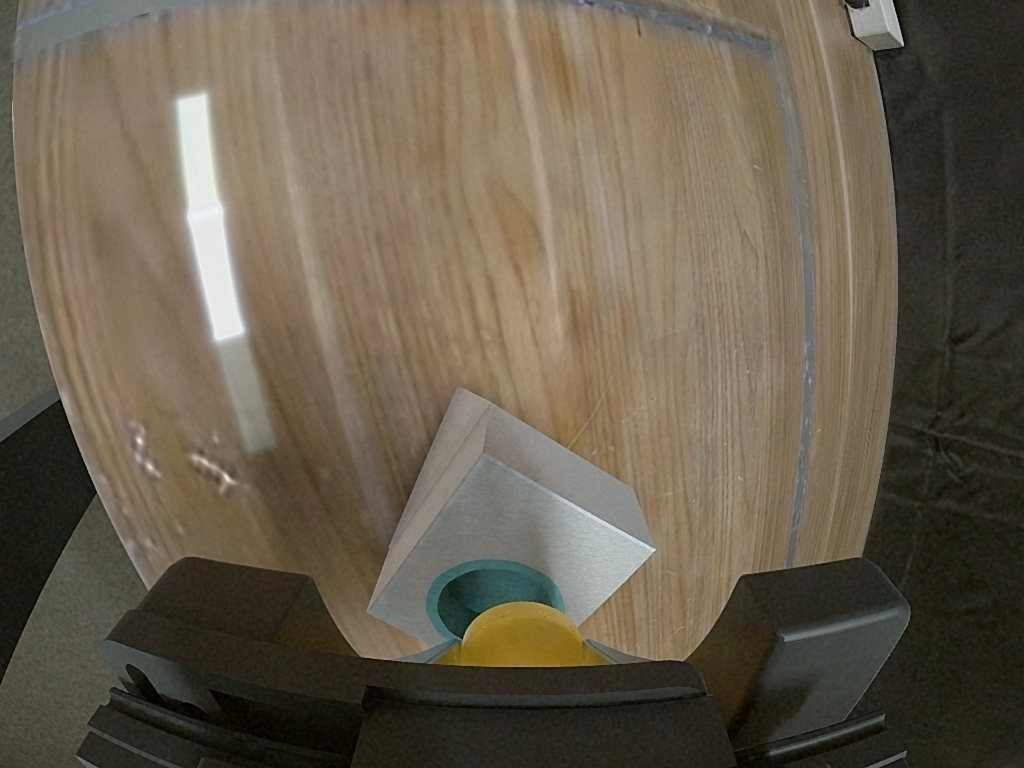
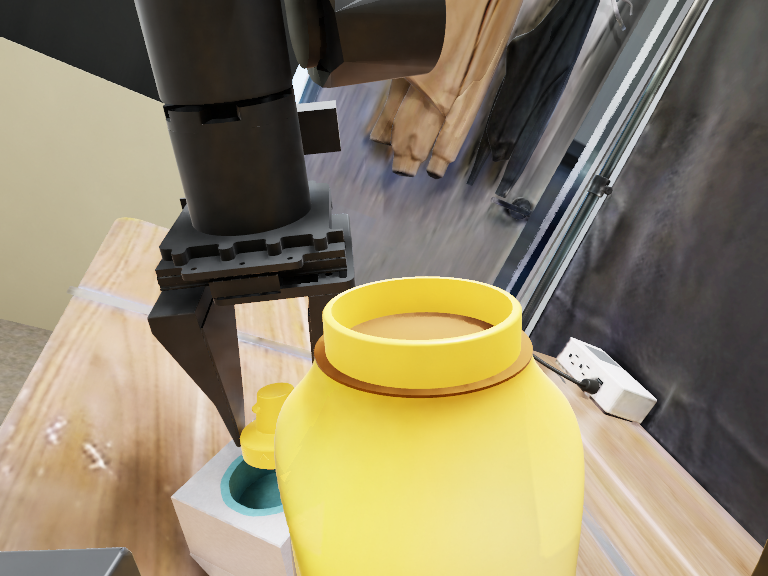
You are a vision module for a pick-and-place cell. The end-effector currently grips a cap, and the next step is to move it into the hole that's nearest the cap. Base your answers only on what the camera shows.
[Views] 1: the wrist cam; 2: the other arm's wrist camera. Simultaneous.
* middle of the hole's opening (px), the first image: [494, 611]
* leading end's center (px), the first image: [522, 650]
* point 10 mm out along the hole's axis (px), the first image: [493, 631]
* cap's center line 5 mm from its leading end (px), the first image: [522, 659]
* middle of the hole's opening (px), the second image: [270, 475]
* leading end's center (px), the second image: [284, 446]
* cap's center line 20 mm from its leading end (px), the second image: [278, 409]
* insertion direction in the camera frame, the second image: [0.08, 0.89, 0.46]
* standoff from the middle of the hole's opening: 18.7 mm
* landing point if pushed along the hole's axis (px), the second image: [290, 474]
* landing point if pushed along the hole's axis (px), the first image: [522, 612]
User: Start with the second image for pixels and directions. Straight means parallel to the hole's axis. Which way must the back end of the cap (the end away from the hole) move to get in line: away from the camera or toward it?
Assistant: Toward it
